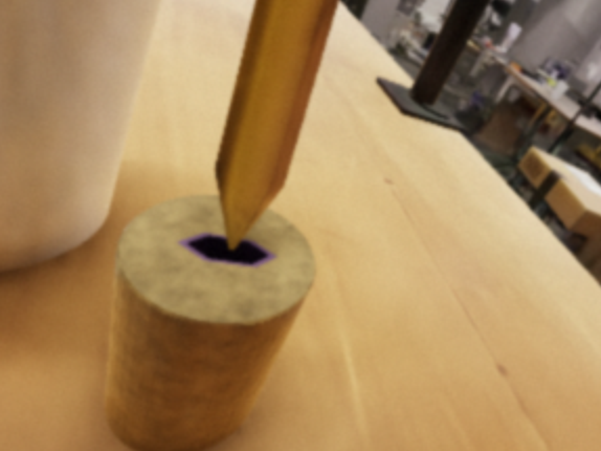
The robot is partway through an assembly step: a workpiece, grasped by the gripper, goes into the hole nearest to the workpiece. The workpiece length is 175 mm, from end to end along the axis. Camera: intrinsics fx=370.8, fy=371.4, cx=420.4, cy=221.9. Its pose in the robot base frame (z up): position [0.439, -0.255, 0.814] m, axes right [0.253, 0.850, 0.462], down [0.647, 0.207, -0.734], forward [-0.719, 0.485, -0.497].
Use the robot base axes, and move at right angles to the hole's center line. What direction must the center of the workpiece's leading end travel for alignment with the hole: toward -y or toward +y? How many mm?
-y, 0.2 mm
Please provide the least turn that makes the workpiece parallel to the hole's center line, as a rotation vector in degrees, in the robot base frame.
[0, 19, 0]
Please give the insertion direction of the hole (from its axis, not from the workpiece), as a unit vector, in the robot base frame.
[0.00, 0.00, -1.00]
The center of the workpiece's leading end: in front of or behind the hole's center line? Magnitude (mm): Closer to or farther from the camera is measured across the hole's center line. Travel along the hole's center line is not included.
In front, 0.2 mm
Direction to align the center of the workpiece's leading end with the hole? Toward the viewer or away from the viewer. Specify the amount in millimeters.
Away, 0.2 mm
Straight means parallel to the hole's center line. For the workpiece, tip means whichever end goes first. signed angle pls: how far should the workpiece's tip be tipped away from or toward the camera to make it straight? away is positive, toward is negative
+18°
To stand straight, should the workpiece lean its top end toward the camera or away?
toward
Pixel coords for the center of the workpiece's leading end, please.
[231, 249]
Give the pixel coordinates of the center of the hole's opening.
[229, 250]
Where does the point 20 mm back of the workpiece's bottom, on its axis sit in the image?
[257, 154]
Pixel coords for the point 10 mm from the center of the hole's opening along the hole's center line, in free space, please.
[241, 212]
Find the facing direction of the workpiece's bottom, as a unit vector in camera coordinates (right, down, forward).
[-0.36, 0.90, 0.24]
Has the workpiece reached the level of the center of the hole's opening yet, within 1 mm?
Yes
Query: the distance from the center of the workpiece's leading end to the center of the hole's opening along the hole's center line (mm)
0.5 mm
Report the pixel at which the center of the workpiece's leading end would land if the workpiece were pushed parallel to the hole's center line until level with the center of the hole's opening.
[230, 251]
